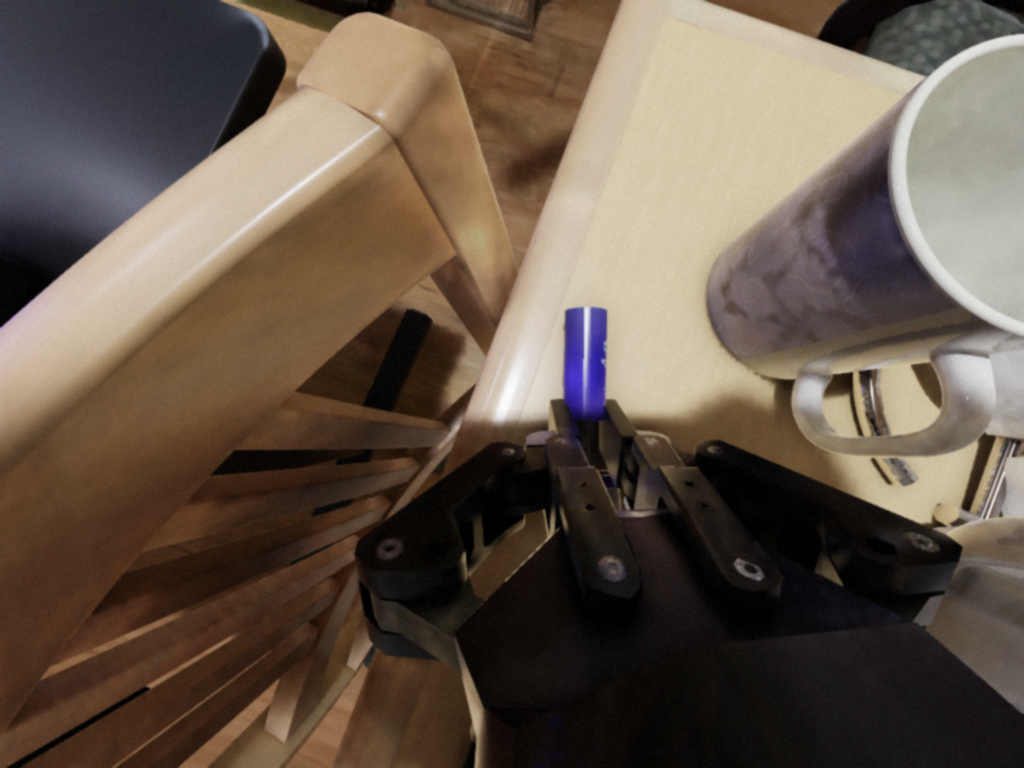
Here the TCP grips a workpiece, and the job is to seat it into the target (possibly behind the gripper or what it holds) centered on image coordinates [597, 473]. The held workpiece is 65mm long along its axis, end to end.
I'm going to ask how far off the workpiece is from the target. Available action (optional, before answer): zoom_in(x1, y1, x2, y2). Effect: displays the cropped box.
zoom_in(510, 350, 660, 500)
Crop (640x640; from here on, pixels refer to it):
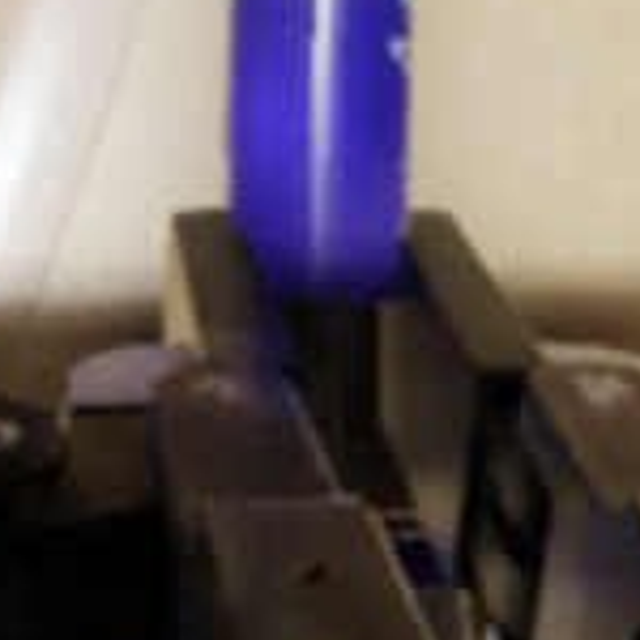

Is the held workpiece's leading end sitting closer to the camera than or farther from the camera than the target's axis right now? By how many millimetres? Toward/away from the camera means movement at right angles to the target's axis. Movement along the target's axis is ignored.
Hard to tell from this view: somewhere between 12.0 mm closer and 1.0 mm farther. I'd look again from closer, or from another side.

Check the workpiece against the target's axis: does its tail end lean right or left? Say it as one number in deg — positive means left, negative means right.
-5.1

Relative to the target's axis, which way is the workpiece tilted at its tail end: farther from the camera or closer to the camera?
Closer

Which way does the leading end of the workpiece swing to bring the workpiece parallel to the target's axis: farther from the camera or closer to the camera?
Closer
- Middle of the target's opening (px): (371, 525)
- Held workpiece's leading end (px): (312, 474)
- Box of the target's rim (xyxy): [296, 514, 448, 536]
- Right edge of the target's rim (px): (449, 523)
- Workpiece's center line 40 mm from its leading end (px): (320, 78)
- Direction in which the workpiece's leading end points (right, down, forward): [-0.02, 1.00, 0.00]
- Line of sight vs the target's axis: 81.8 deg
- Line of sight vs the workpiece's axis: 79.3 deg
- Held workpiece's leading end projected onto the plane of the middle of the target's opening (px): (315, 529)
